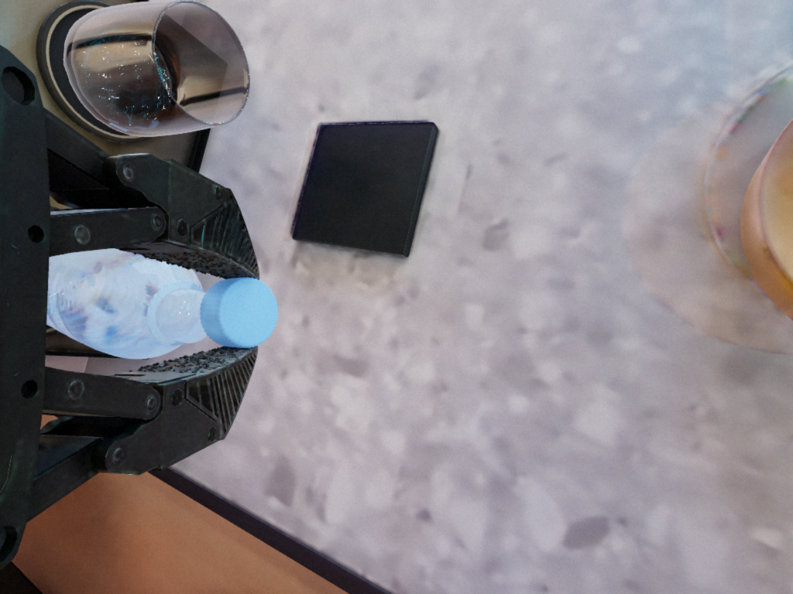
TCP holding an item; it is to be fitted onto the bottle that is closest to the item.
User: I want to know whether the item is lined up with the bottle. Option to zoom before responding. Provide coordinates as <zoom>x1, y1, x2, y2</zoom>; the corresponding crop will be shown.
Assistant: <zoom>130, 240, 270, 380</zoom>
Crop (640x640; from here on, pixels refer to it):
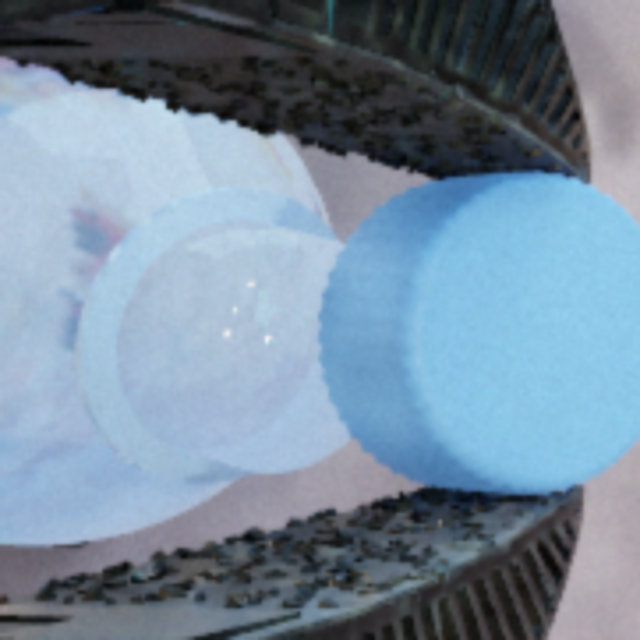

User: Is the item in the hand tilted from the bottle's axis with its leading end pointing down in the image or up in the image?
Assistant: Down

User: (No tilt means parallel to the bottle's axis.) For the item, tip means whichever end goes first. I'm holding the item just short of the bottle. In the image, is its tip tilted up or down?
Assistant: Down

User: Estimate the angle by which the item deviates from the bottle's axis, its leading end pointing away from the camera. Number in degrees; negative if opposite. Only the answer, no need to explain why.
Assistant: 9

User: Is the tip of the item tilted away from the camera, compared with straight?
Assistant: Yes

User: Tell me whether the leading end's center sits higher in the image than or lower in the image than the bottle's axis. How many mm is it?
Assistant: Higher, 6.7 mm

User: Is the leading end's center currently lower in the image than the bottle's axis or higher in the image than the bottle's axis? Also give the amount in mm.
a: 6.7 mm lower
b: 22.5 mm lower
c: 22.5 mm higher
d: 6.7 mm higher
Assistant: d

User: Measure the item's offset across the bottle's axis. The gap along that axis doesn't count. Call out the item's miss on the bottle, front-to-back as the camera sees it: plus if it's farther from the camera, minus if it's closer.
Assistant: -2.3 mm

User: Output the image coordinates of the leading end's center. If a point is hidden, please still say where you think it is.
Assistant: [464, 333]

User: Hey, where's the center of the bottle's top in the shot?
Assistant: [292, 354]

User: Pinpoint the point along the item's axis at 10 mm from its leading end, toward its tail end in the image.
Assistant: [527, 332]

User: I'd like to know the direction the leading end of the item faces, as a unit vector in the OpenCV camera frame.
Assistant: [-0.82, 0.02, 0.57]

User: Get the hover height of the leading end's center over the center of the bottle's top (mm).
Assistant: 25.5 mm

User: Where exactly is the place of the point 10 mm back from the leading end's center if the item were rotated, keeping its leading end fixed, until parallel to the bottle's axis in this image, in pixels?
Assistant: [536, 352]

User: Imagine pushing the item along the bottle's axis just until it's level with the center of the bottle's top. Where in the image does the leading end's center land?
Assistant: [296, 288]

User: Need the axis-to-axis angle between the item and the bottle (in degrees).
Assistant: 12°
